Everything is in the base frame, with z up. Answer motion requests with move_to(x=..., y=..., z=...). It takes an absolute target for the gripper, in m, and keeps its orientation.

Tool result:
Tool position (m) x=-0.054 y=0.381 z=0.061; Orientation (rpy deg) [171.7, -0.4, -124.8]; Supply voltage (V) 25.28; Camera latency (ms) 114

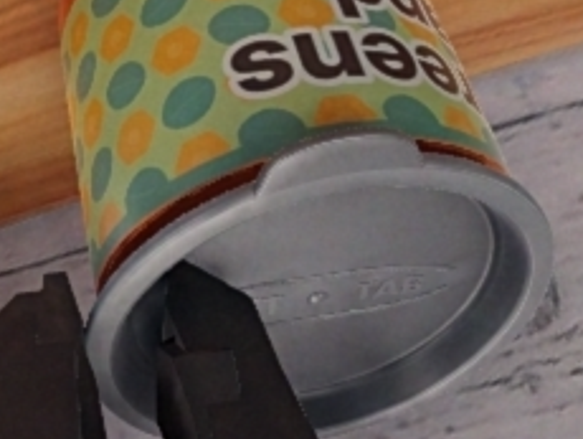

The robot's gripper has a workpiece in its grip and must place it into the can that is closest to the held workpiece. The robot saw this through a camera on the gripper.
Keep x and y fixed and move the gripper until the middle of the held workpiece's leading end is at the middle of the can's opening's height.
move_to(x=-0.054, y=0.381, z=0.055)
